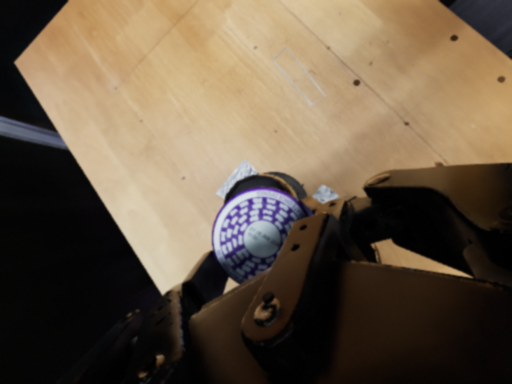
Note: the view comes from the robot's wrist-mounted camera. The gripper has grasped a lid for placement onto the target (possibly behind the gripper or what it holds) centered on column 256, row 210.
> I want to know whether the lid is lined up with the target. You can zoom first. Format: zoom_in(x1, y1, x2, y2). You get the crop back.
zoom_in(160, 110, 350, 300)
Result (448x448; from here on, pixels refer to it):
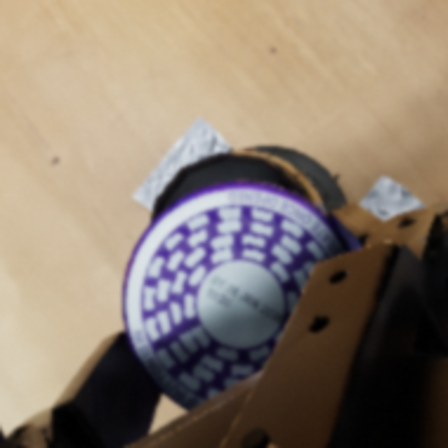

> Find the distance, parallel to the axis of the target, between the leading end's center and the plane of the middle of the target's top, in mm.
Unclear when looking along the axis: about 17 to 34 mm. A side view would settle it.

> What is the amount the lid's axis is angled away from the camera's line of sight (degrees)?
14

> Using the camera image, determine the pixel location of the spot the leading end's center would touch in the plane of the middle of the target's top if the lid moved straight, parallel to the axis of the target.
(254, 283)

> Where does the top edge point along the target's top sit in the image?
(228, 152)

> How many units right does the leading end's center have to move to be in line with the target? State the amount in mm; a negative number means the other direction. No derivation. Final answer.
-9.2

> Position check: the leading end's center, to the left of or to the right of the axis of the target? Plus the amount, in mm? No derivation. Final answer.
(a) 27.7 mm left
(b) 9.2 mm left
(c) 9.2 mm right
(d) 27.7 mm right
c

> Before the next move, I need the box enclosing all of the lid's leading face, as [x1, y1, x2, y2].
[127, 180, 362, 413]

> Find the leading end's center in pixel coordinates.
(242, 297)

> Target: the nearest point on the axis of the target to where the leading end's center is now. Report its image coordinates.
(210, 241)

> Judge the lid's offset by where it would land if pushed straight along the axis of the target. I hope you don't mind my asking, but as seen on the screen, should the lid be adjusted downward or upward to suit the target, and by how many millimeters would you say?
Upward, 15.9 mm

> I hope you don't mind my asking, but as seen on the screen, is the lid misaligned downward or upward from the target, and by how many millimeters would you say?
Downward, 15.9 mm

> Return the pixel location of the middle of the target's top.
(228, 237)
